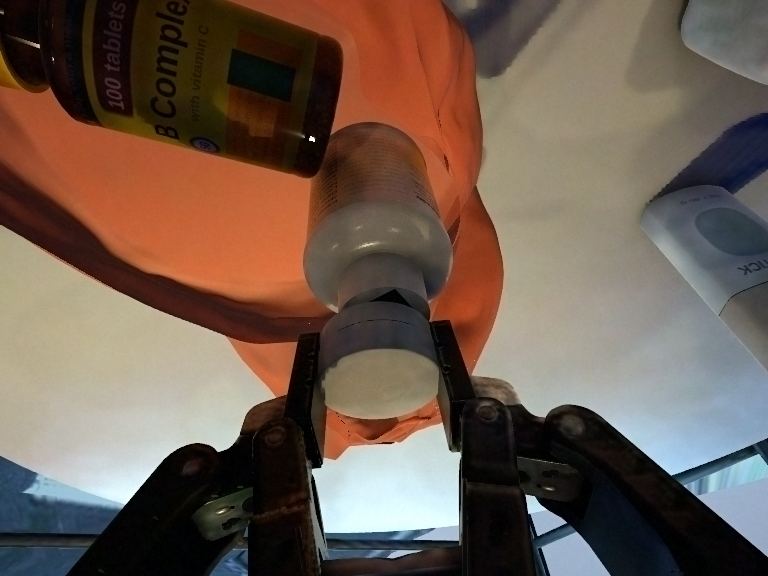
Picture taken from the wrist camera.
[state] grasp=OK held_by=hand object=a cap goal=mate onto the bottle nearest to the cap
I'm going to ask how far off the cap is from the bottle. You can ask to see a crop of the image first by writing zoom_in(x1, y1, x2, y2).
zoom_in(290, 240, 490, 440)
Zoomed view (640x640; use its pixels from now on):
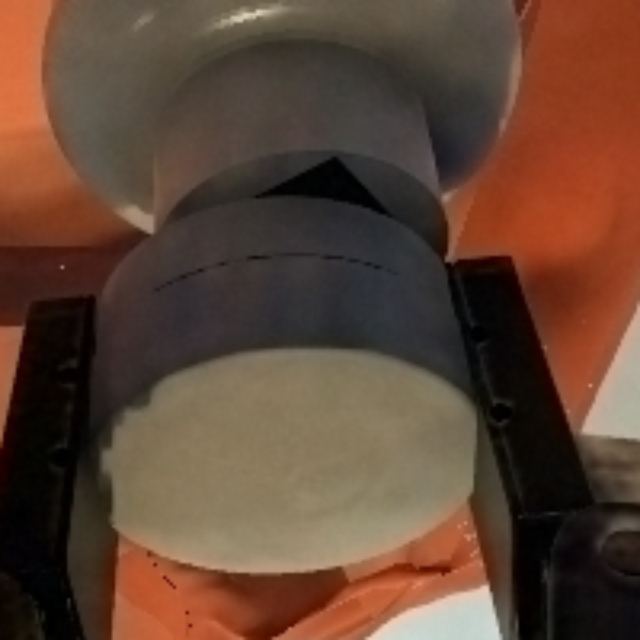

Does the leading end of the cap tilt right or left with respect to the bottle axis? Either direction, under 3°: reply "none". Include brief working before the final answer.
Leading end at (277, 321)
10 mm back along its center line: (283, 397)
If it were straight, that would be at (284, 399)
The difference has a component of 1.5 px left
At about 9.79 px/mm, that's 1.5 / 9.79 = 0.2 mm
Its tail end leans asin(0.2 / 10) = 1° that way, so its leading end points right
Answer: none

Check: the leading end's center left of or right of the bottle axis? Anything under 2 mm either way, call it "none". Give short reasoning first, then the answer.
Leading end at (277, 321), bottle at (303, 254)
Gap along the axis ≈ 2.7 mm
Pushed straight on, it lands at (275, 301)
Its miss has a component of 32.7 px left
Scale that way ≈ 9.33 px/mm
Offset = 32.7 / 9.33 = 3.5 mm
Answer: Left

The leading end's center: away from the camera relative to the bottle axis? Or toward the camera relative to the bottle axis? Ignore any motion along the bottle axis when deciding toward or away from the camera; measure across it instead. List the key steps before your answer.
Leading end at (277, 321), bottle at (303, 254)
Gap along the axis ≈ 2.7 mm
Pushed straight on, it lands at (275, 301)
Its miss has a component of 43.5 px away from the camera
Scale that way ≈ 5.85 px/mm
Offset = 43.5 / 5.85 = 7.4 mm
Answer: Away
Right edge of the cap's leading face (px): (453, 304)
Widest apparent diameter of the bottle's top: 296 px
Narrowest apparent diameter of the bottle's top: 189 px
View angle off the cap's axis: 51°
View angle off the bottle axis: 50°
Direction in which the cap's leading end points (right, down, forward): [-0.07, -0.69, 0.72]
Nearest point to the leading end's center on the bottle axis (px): (305, 274)
